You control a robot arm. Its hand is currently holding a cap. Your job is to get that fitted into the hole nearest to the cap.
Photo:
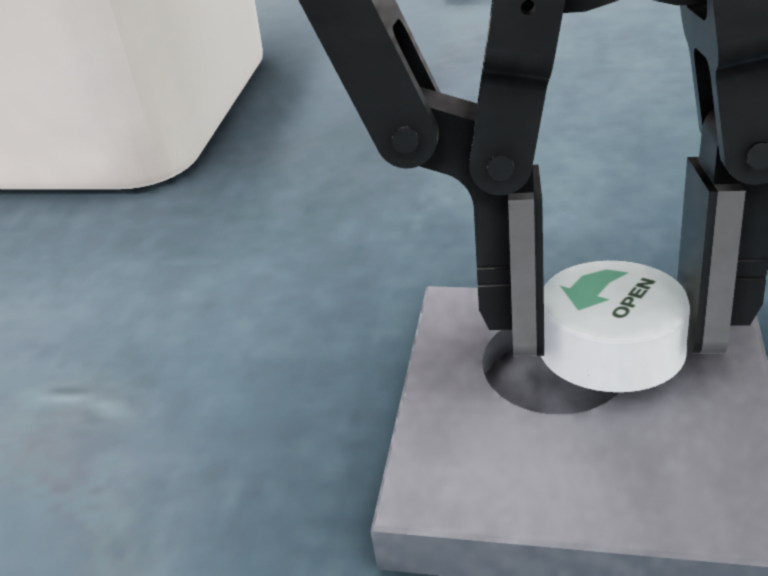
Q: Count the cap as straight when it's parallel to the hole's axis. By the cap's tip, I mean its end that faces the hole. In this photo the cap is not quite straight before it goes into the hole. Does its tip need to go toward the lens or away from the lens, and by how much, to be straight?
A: Away from the lens, 6°

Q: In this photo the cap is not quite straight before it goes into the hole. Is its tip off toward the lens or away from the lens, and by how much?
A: Toward the lens, 6°

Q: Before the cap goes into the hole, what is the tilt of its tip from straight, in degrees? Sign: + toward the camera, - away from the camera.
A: +6°

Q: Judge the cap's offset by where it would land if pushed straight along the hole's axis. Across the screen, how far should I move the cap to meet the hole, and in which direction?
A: 12.3 mm to the left

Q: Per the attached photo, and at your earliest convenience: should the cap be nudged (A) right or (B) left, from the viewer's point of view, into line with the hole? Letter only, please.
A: B
